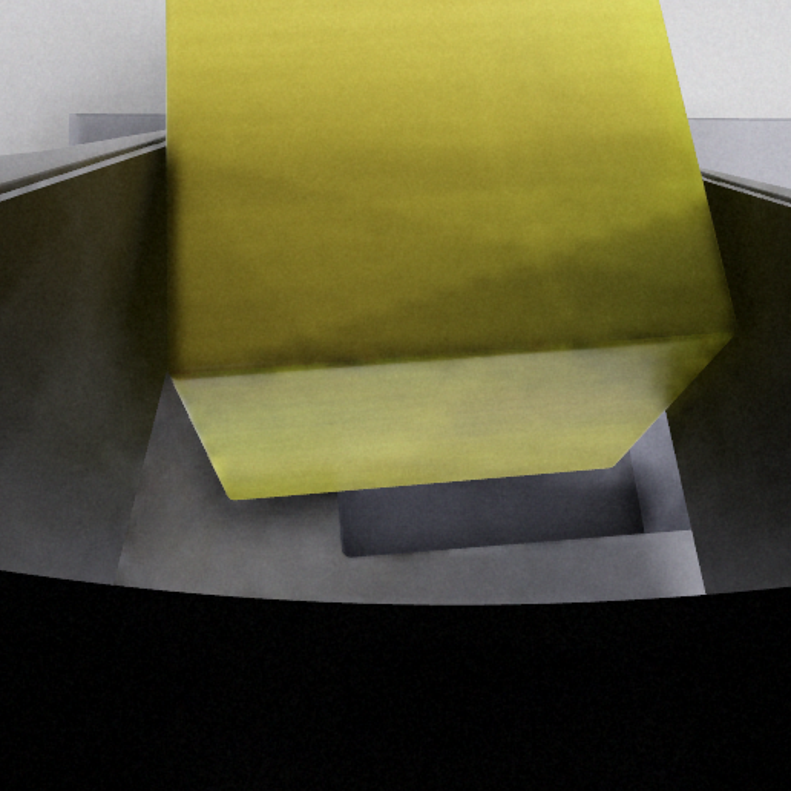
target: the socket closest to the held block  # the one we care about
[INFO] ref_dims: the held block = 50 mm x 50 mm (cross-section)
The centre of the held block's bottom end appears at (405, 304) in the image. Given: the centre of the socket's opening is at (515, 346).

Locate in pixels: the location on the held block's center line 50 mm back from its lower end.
(429, 107)
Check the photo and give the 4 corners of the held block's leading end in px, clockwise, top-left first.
(217, 157), (556, 136), (616, 469), (227, 502)
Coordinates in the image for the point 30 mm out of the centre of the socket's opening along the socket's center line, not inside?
(587, 269)
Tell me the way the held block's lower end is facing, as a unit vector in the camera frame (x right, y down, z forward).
[-0.04, 0.42, 0.91]
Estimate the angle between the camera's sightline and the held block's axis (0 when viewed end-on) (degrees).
22 deg
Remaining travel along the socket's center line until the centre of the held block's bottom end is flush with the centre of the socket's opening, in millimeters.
7.2 mm
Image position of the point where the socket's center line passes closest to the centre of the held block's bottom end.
(530, 330)
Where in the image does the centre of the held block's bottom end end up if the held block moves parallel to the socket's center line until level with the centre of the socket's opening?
(395, 321)
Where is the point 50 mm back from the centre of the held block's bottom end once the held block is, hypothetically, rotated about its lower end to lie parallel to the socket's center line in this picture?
(506, 124)
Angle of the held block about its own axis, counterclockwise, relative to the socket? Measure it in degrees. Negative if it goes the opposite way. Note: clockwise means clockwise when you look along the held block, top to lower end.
-1
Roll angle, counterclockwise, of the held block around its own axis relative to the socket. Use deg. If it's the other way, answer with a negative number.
-1
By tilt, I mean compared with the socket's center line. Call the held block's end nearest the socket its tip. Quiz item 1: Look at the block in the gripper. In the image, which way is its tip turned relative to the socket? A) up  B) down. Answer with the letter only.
B
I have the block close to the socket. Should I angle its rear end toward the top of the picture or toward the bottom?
Bottom
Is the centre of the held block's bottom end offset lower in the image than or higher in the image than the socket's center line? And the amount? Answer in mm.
Higher, 2.6 mm
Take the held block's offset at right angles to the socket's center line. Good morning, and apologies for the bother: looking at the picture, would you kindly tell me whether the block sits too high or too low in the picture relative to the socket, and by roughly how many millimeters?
Too high, by 2.6 mm
